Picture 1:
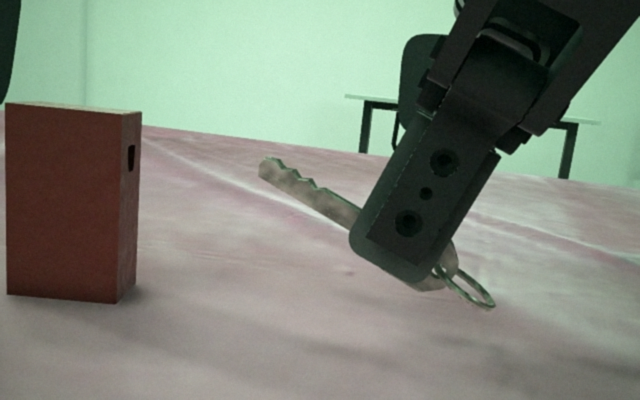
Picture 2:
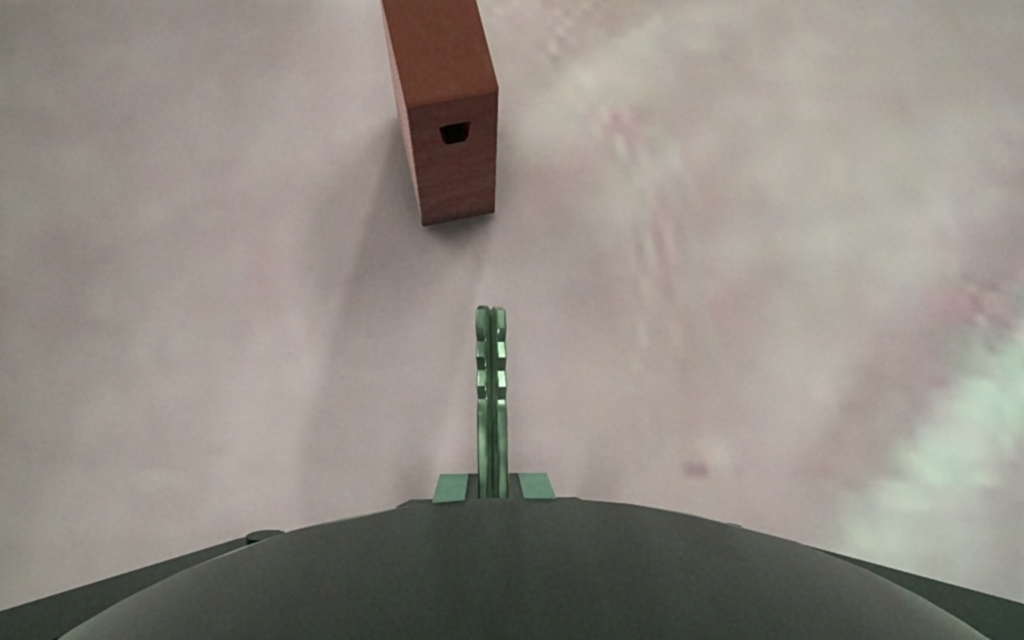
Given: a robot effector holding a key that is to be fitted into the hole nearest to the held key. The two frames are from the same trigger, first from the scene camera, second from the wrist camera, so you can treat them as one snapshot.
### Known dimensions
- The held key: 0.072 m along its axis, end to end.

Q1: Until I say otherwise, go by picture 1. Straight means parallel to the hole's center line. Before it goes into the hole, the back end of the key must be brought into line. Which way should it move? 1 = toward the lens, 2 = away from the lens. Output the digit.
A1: 2

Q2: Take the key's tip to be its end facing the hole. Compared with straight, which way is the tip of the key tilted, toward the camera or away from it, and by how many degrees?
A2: Away from the camera, 8°

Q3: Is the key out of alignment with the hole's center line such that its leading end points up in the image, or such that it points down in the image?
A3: up

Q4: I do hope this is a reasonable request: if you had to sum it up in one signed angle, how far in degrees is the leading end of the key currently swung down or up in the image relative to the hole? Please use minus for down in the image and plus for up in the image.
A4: +25°

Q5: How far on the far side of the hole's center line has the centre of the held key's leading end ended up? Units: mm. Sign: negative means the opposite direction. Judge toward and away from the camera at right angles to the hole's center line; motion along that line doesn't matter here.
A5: -1.5
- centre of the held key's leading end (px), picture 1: (261, 164)
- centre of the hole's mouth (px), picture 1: (131, 158)
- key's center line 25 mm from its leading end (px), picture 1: (341, 211)
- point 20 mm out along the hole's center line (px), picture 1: (205, 165)
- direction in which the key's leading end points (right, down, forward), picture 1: [-0.86, -0.51, 0.09]
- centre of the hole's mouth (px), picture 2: (455, 133)
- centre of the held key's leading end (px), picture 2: (490, 305)
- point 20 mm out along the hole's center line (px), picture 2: (478, 230)
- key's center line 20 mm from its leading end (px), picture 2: (492, 420)
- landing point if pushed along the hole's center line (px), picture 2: (448, 129)
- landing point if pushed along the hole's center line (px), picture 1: (130, 151)

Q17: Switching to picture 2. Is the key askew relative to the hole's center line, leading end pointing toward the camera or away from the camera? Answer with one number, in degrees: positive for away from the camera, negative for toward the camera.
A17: -23

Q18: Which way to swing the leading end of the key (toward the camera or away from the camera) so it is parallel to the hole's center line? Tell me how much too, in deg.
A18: 23 degrees away

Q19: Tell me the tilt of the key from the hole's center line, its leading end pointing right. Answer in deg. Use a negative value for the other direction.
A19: 13

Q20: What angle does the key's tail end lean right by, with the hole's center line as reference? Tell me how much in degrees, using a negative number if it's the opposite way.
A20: -13
